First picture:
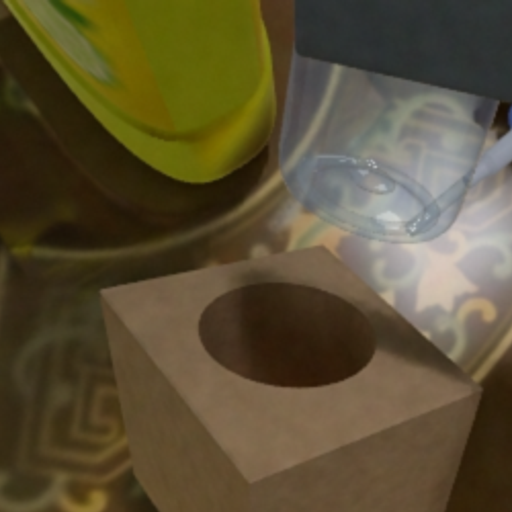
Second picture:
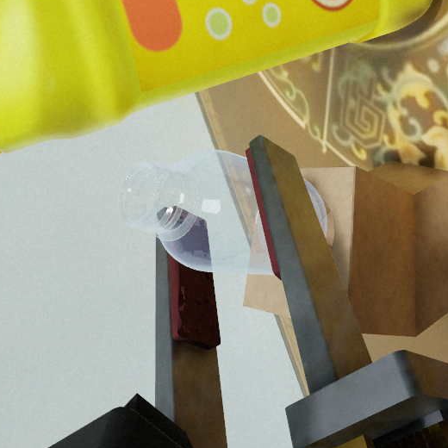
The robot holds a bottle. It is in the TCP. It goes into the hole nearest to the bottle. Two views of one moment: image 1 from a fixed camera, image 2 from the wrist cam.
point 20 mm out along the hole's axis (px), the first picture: x=294, y=241
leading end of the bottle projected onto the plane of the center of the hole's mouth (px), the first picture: x=353, y=315
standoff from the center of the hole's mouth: 26.2 mm
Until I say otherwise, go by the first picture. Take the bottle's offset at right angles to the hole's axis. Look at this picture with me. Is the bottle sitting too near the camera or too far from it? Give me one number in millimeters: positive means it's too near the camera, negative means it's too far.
-8.9 mm
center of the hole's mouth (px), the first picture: x=290, y=331
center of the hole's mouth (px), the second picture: x=299, y=231
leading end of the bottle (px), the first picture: x=367, y=198
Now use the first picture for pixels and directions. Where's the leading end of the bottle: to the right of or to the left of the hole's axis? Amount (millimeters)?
12.9 mm right
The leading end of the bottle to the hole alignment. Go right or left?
left
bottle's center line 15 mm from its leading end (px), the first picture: x=387, y=117
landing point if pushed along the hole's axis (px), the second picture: x=329, y=235
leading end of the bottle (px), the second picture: x=289, y=223
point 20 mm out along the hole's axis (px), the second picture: x=269, y=222
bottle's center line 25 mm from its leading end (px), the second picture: x=249, y=215
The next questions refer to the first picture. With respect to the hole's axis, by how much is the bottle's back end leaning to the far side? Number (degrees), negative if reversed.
0
